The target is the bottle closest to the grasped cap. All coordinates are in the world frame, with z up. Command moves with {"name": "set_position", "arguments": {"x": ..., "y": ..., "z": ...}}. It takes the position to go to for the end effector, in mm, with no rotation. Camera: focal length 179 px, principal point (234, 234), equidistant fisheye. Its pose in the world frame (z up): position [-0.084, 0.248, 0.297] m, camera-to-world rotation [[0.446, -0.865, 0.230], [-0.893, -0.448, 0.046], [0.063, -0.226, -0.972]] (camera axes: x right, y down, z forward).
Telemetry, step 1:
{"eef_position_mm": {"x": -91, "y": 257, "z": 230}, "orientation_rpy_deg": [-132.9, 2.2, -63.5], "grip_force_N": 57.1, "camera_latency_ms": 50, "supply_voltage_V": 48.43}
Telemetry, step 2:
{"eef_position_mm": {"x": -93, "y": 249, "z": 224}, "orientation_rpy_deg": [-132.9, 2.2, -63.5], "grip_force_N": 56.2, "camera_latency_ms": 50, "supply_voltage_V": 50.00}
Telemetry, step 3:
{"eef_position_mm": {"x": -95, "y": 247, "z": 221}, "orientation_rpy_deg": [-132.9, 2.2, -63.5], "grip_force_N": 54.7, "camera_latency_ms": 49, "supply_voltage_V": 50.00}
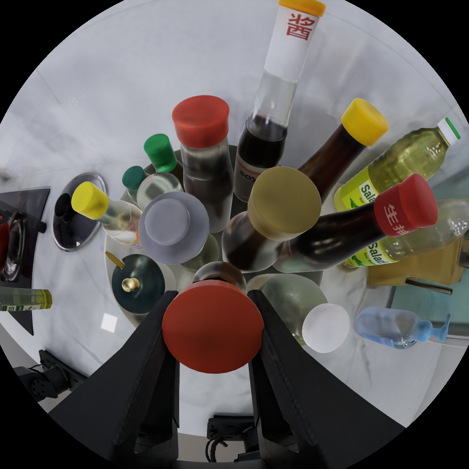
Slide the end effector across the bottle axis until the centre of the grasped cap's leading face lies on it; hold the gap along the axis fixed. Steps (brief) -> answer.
Now at {"x": -95, "y": 247, "z": 221}
Move by {"x": 3, "y": 1, "z": 0}
x: -95 + 3 = -92
y: 247 + 1 = 248
z: 221 + 0 = 221
=> {"name": "set_position", "arguments": {"x": -92, "y": 248, "z": 221}}
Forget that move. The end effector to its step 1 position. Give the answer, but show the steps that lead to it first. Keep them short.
Now at {"x": -95, "y": 247, "z": 221}
Move by {"x": 4, "y": 10, "z": 9}
x: -95 + 4 = -91
y: 247 + 10 = 257
z: 221 + 9 = 230
=> {"name": "set_position", "arguments": {"x": -91, "y": 257, "z": 230}}
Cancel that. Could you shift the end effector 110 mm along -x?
{"name": "set_position", "arguments": {"x": -205, "y": 247, "z": 221}}
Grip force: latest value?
54.7 N
